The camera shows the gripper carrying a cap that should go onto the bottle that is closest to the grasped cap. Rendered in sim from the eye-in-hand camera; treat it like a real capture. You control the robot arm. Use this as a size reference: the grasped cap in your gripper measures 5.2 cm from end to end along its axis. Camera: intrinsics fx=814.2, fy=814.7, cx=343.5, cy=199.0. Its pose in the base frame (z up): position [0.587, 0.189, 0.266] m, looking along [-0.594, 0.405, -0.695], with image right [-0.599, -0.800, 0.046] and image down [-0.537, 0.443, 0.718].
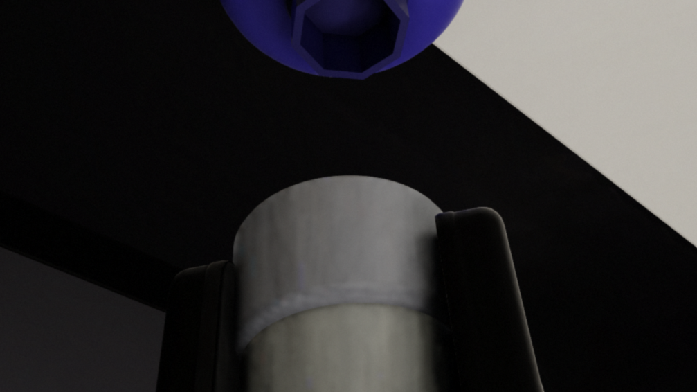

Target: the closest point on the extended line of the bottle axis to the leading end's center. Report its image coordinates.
(371, 279)
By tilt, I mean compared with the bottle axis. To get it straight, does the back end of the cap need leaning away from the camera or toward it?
Toward the camera
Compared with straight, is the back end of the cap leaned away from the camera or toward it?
Away from the camera
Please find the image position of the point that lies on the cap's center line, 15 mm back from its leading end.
(351, 363)
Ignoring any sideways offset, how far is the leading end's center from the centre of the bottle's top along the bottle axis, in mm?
51.6 mm
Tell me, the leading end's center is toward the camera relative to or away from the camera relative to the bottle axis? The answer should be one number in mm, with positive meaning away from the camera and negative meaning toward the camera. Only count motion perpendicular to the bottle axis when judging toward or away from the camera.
-6.2
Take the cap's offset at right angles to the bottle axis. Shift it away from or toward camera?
Away
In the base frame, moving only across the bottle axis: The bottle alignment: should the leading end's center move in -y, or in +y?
+y
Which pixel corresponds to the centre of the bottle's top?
(349, 32)
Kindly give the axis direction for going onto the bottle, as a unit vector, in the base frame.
[0.00, 0.00, -1.00]
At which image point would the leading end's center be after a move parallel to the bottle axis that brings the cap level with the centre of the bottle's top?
(329, 0)
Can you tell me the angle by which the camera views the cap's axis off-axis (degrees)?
52°
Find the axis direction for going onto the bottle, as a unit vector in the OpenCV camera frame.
[-0.05, -0.72, 0.70]
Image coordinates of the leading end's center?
(343, 247)
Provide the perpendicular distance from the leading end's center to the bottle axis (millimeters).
6.9 mm
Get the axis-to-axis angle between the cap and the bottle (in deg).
3°
